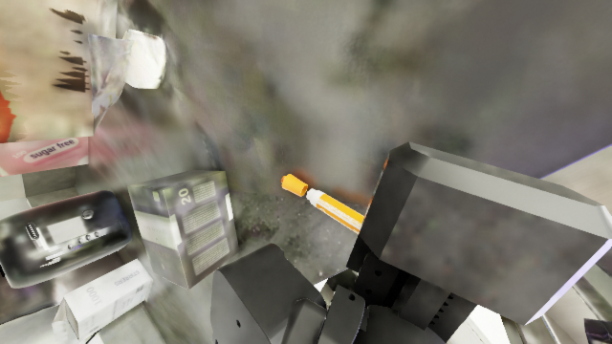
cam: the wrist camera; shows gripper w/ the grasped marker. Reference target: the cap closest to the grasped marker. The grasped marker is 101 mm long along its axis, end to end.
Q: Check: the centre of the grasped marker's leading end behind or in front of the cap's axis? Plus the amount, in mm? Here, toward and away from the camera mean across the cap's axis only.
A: Hard to tell from this view: somewhere between 6.0 mm in front and 9.0 mm behind. I'd look again from closer, or from another side.

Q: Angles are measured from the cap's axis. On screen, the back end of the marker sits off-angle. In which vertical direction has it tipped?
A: Down

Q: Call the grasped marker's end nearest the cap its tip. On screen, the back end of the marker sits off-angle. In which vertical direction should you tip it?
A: Up

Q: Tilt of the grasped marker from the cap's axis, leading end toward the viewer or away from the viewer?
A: away

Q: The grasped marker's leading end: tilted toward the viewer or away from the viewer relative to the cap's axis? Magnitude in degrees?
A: away, 12°

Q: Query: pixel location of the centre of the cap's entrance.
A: (304,190)

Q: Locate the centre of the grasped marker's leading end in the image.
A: (307,192)

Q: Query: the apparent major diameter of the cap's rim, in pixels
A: 12 px

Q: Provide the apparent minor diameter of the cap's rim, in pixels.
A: 4 px

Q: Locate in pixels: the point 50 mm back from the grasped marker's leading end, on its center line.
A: (346,215)

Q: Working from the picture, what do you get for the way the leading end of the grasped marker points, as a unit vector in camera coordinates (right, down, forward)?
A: [-0.74, -0.40, 0.54]

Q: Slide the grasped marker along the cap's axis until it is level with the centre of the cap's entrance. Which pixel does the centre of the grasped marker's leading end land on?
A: (304,190)
